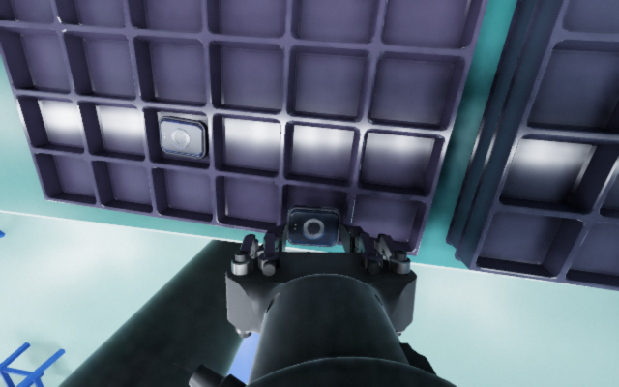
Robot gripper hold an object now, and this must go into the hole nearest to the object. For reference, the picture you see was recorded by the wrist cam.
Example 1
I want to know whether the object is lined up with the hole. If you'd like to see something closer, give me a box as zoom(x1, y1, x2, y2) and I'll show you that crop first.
zoom(230, 160, 380, 310)
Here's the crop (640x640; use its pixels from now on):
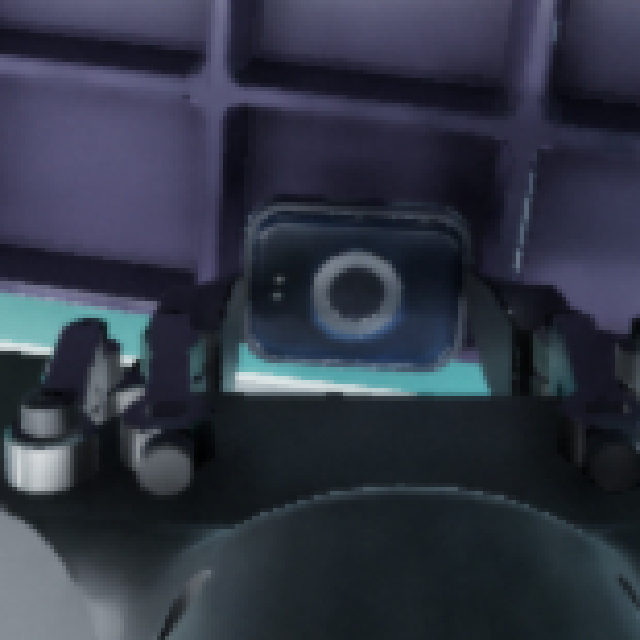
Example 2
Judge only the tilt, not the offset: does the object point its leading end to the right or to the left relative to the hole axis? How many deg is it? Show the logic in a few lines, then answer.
Leading end at [354, 277]
10 mm back along its center line: [356, 293]
If it were straight, that would be at [349, 297]
The difference has a component of 5.9 px to the right
At about 4.5 px/mm, that's 5.9 / 4.5 = 1.3 mm
Its rear end leans asin(1.3 / 10) = 7° that way, so its leading end points to the left
So: Left, 7 deg
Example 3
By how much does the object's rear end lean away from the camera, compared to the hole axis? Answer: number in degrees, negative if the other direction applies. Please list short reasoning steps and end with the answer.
Leading end at [354, 277]
10 mm back along its center line: [356, 293]
If it were straight, that would be at [349, 297]
The difference has a component of 5.9 px nearer to the camera
At about 3.99 px/mm, that's 5.9 / 3.99 = 1.5 mm
Its rear end leans asin(1.5 / 10) = 9° that way, so its leading end points further from the camera
So: -9
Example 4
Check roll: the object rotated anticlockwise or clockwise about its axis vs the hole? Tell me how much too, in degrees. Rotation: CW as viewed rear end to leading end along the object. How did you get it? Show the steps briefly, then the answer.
Across its leading end, its midline runs from [244, 270] to [464, 284]
Matched to the hole, that would run from [244, 268] to [463, 286]
So it's rolled about 1° anticlockwise
So: Anticlockwise, 1 deg
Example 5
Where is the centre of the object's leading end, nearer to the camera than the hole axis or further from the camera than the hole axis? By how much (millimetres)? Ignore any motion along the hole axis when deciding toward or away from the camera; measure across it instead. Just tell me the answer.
Further, 6.9 mm
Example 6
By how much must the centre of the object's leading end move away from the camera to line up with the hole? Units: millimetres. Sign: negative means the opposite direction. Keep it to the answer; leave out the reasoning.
-6.9
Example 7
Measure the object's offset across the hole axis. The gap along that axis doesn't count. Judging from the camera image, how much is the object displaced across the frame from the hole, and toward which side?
2.8 mm toward the right
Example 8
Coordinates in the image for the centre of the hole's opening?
[356, 231]
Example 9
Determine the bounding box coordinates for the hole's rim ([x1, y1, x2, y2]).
[212, 101, 516, 355]
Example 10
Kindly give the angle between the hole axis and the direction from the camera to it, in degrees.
25 deg
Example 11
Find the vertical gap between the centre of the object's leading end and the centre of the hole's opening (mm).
9.7 mm
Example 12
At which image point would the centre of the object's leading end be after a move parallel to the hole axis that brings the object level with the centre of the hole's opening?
[359, 259]
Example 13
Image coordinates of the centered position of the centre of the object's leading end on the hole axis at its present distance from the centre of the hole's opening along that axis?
[350, 248]
